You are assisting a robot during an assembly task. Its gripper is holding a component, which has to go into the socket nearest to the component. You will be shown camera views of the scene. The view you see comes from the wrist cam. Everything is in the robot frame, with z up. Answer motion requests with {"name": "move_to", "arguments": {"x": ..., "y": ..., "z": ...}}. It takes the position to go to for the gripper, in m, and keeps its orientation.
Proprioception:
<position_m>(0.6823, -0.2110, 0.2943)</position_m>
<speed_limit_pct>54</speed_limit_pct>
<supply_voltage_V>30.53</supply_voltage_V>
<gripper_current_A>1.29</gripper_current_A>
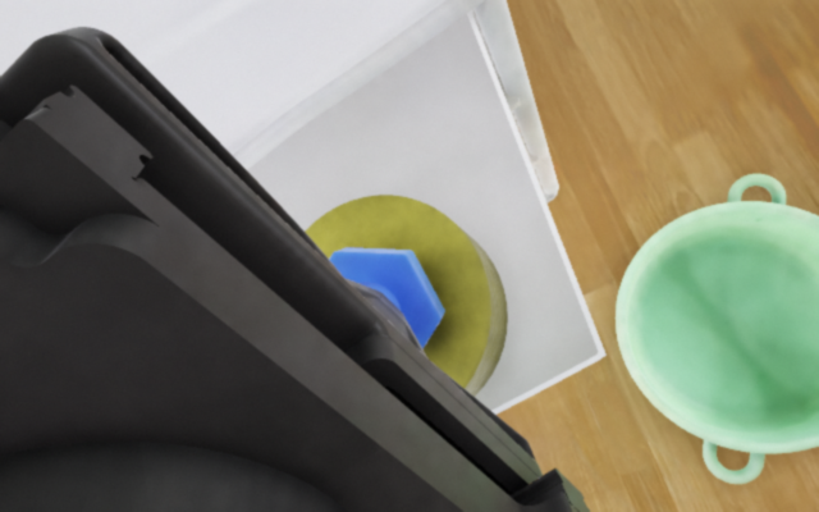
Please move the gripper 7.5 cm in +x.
{"name": "move_to", "arguments": {"x": 0.7573, "y": -0.2110, "z": 0.2943}}
